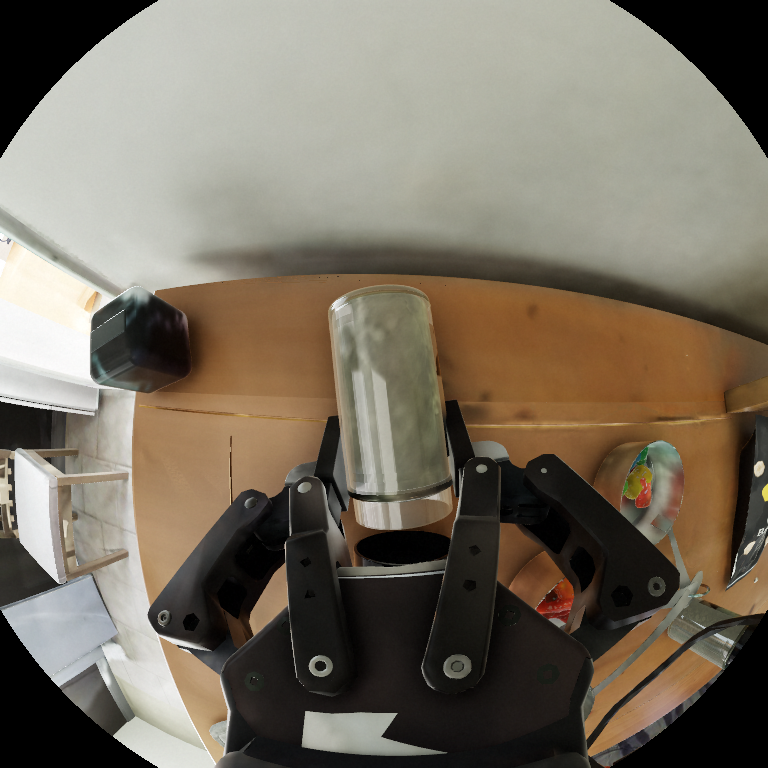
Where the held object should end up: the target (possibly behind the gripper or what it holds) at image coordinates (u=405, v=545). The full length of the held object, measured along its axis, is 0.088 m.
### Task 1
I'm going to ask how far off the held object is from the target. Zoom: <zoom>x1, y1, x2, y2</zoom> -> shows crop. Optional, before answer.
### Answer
<zoom>230, 210, 600, 580</zoom>
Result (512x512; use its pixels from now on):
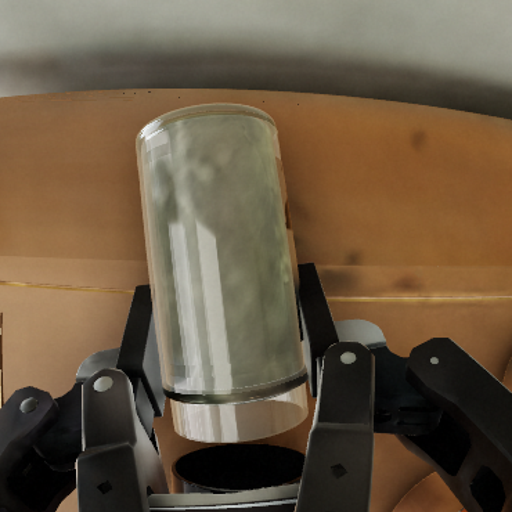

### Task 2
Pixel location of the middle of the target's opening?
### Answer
(242, 463)

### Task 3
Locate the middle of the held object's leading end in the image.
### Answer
(241, 418)

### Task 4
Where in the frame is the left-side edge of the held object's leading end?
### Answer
(174, 424)

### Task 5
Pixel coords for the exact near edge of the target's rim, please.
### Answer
(242, 490)

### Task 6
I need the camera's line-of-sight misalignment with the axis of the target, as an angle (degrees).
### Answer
69 degrees

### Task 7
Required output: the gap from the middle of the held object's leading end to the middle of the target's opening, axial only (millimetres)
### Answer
16 mm

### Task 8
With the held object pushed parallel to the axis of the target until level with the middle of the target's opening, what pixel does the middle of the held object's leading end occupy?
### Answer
(241, 467)

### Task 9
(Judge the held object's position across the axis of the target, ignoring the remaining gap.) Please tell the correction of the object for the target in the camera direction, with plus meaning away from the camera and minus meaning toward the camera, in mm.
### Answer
+4 mm

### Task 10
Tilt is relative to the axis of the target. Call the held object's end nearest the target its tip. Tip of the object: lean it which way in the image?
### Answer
Left

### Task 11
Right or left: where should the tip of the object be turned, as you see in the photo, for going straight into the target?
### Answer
left

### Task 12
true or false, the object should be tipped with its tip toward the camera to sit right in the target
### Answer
true
